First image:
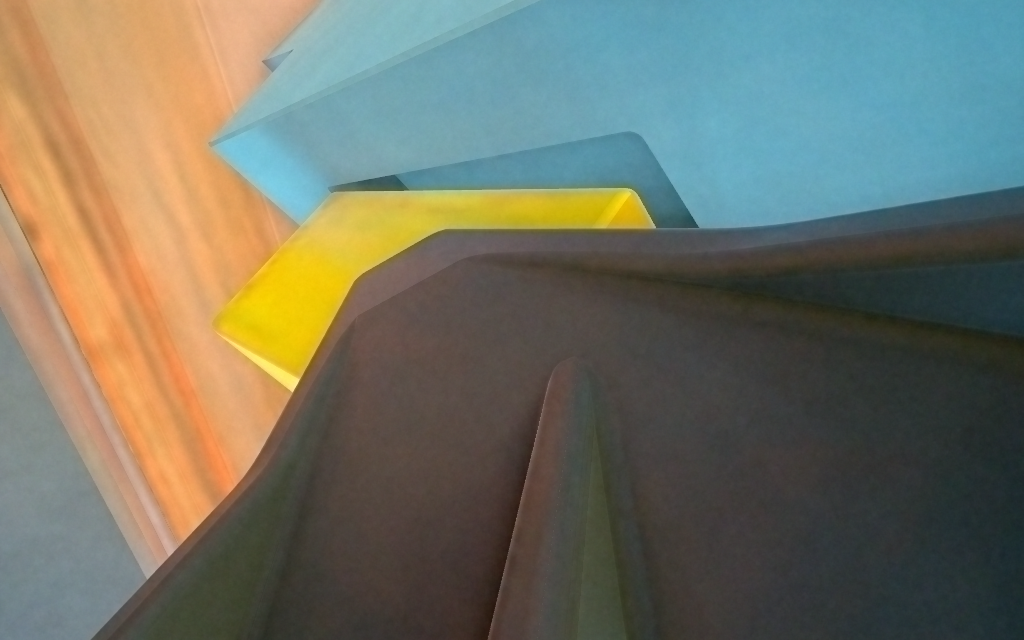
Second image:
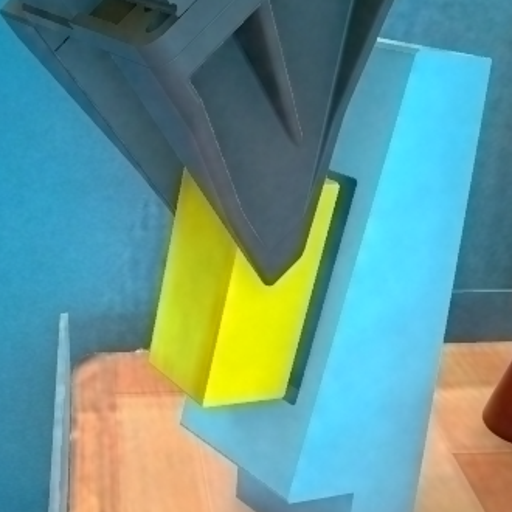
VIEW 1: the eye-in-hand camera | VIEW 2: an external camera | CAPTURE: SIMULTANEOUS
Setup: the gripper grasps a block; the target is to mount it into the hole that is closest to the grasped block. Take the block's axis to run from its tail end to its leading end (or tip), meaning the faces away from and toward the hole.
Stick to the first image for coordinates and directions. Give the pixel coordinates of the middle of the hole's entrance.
(509, 251)
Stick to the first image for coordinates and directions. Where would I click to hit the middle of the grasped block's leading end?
(504, 266)
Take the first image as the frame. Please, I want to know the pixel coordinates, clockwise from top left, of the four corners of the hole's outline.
(325, 187), (637, 129), (770, 341), (451, 305)
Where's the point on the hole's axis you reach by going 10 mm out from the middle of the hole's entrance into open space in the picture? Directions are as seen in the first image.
(471, 310)
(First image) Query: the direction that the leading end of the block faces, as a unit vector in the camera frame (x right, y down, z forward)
[0.56, -0.76, 0.33]
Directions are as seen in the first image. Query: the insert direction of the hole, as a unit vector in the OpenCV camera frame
[0.49, -0.80, 0.33]
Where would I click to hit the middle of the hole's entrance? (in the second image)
(284, 279)
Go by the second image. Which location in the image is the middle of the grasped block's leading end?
(278, 277)
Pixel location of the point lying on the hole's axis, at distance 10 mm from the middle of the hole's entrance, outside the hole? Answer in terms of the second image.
(257, 280)
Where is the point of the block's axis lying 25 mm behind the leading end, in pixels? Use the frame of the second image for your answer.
(202, 281)
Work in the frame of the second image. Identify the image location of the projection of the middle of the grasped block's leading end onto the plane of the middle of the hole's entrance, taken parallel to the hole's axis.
(285, 277)
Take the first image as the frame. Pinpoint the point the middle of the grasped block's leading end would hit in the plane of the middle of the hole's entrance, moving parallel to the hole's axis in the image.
(513, 251)
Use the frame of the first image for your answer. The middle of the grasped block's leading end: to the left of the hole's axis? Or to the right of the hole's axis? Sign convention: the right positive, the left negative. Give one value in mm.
+1
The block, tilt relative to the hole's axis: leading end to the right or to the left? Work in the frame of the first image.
Right
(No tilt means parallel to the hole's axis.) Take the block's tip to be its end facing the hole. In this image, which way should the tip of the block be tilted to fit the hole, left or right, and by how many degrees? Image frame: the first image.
Left, 5 degrees
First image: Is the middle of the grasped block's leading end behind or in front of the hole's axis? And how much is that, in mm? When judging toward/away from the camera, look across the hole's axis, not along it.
In front, 1 mm
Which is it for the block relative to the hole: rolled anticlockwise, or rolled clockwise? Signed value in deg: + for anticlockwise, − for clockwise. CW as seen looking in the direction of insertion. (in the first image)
-2
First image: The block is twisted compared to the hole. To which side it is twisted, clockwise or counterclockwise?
Clockwise
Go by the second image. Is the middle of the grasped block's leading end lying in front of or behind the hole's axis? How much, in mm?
0 mm
